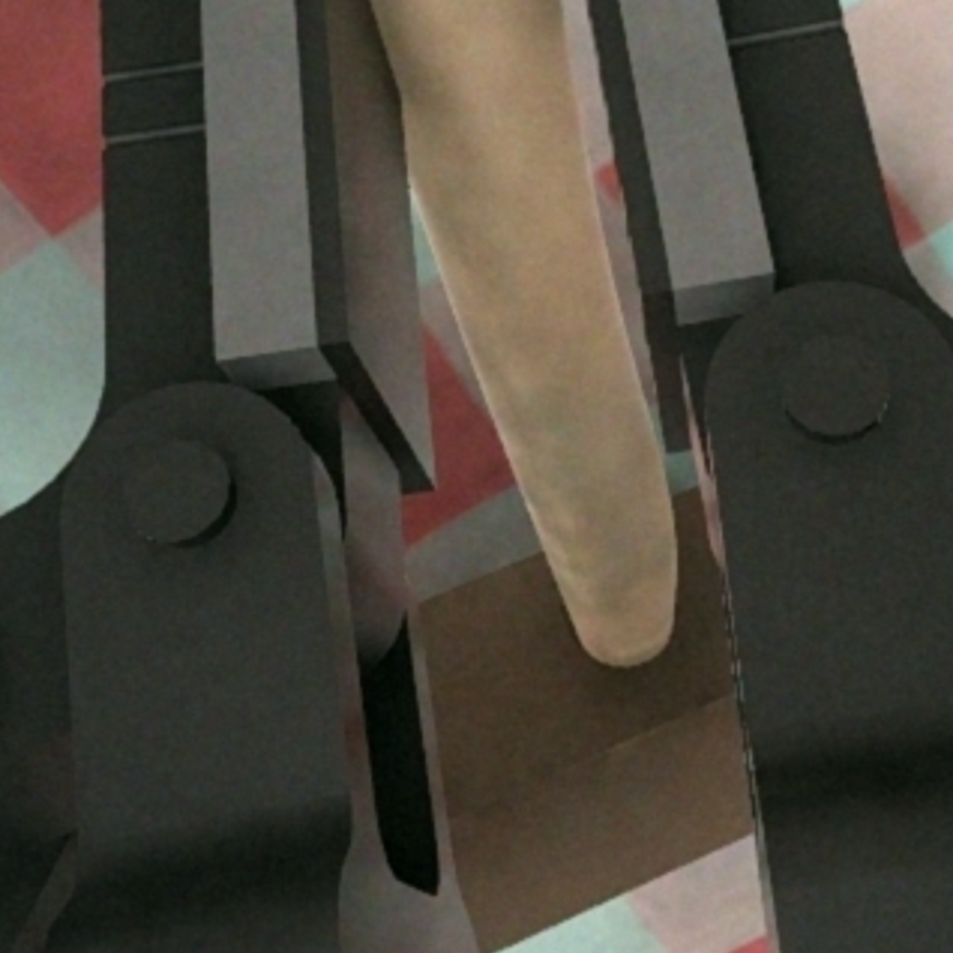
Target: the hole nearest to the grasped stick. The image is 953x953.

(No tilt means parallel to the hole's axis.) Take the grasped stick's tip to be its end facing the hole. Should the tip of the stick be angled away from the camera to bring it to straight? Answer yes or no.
no
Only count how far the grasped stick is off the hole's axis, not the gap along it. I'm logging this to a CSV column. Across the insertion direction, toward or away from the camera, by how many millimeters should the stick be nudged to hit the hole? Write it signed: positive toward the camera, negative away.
-6.1
